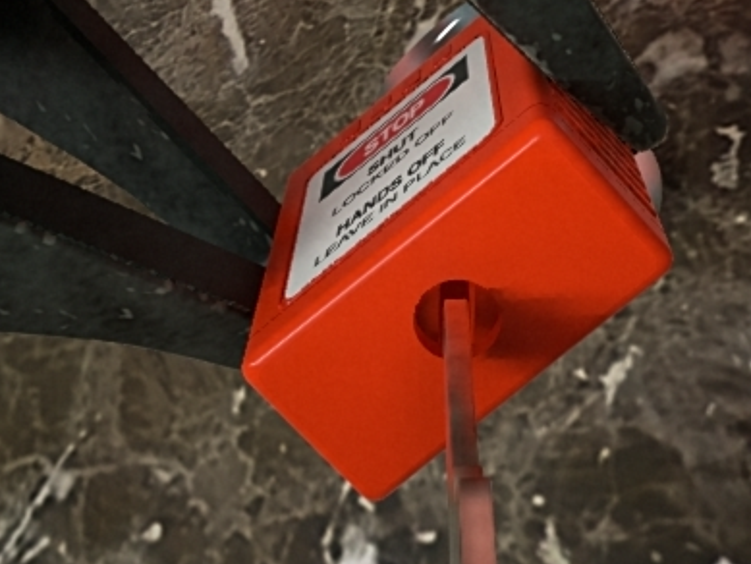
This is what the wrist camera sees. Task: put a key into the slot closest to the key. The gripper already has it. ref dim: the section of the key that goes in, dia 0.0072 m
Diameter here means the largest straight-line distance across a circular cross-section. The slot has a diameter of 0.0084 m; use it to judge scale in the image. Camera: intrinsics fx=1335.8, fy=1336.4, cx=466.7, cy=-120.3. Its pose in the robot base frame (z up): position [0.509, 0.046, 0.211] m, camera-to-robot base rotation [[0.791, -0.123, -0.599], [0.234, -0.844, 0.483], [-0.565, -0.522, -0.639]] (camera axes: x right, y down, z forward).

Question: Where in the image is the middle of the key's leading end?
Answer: (454, 317)

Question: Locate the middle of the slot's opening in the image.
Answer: (457, 320)

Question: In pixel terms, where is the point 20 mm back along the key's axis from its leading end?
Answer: (461, 452)

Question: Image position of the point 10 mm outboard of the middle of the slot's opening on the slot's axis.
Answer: (460, 378)

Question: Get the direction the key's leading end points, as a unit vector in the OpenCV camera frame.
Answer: [-0.04, -0.22, 0.97]

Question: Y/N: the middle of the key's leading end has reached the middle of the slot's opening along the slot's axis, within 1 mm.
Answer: yes

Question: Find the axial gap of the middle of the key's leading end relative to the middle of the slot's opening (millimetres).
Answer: 0.1

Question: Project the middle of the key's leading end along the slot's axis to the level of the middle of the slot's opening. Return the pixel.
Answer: (454, 317)

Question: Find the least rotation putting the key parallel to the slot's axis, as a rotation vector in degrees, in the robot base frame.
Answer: [-2, -1, 1]

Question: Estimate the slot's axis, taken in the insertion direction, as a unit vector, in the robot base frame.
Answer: [-0.59, 0.62, -0.51]

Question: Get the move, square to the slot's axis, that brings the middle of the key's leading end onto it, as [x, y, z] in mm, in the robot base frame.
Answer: [0.1, -0.2, -0.3]

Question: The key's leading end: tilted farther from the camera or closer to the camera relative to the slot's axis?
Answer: closer

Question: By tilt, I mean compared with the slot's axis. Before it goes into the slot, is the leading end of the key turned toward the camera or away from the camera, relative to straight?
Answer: toward
